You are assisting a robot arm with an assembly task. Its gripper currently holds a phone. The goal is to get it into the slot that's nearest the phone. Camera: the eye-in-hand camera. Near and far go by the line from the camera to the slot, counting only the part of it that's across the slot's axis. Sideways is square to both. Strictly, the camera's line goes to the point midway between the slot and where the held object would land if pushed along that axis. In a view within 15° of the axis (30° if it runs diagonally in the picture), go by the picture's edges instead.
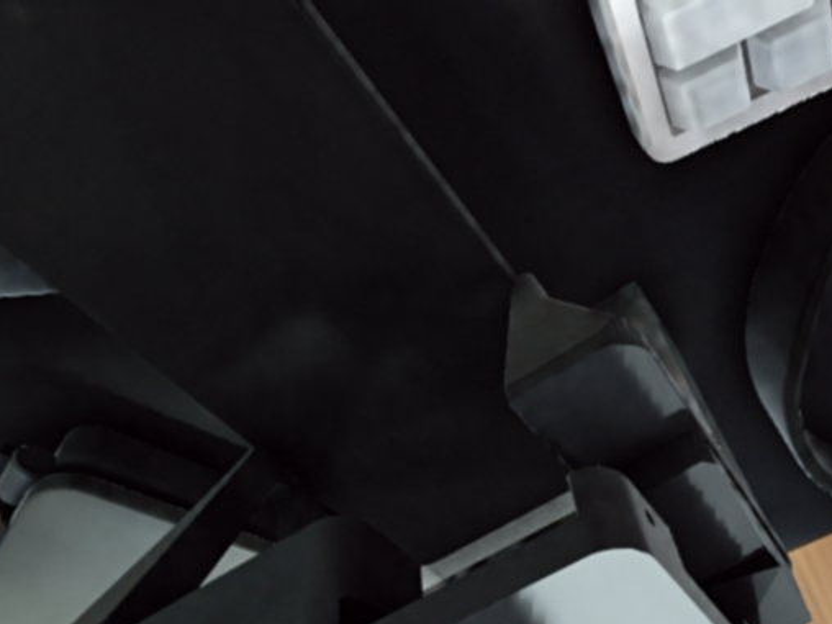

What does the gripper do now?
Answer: It's lined up and straight, so push it straight in.
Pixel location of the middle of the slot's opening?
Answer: (529, 513)
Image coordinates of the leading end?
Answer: (521, 505)
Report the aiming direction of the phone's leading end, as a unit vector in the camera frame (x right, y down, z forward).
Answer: [0.53, 0.62, 0.58]
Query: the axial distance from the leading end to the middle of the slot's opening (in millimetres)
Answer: 2.9 mm
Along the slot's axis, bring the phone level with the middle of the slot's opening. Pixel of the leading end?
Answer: (526, 511)
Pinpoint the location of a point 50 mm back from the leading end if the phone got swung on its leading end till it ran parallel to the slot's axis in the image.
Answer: (414, 397)
